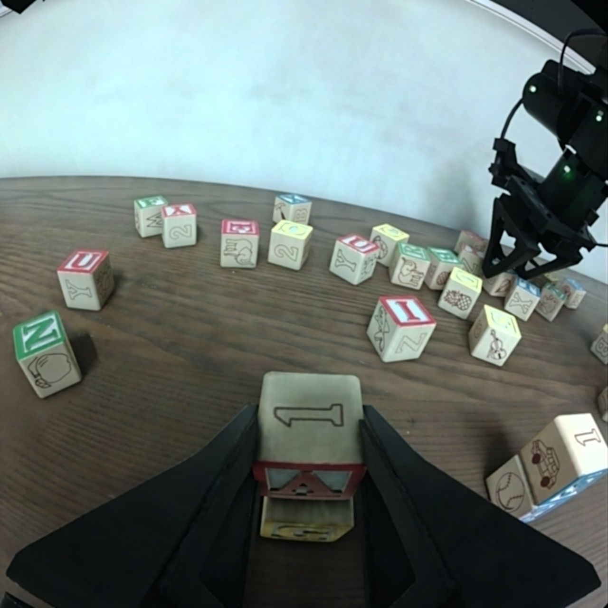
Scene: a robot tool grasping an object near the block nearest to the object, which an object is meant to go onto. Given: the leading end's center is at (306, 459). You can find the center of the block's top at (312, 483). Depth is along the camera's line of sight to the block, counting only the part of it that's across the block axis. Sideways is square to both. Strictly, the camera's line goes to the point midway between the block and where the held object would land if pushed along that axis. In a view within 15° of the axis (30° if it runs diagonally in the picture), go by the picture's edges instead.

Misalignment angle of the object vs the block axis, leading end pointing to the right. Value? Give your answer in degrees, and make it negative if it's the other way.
7
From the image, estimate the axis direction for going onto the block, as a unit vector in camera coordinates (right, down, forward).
[-0.17, 0.79, 0.58]
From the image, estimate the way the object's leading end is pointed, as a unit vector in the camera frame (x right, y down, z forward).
[-0.04, 0.80, 0.60]
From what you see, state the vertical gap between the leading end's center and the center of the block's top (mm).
4.1
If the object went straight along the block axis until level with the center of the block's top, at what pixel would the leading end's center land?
(304, 464)
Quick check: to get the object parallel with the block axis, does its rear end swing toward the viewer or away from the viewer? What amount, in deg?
4 degrees away
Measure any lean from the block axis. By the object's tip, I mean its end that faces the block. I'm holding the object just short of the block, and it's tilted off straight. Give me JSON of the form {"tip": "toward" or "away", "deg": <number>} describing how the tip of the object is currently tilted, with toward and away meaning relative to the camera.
{"tip": "away", "deg": 4}
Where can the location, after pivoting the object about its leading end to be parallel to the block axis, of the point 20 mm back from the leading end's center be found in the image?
(318, 431)
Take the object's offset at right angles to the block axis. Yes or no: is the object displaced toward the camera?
No
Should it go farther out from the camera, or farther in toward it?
Farther in toward the camera, 6.0 mm.
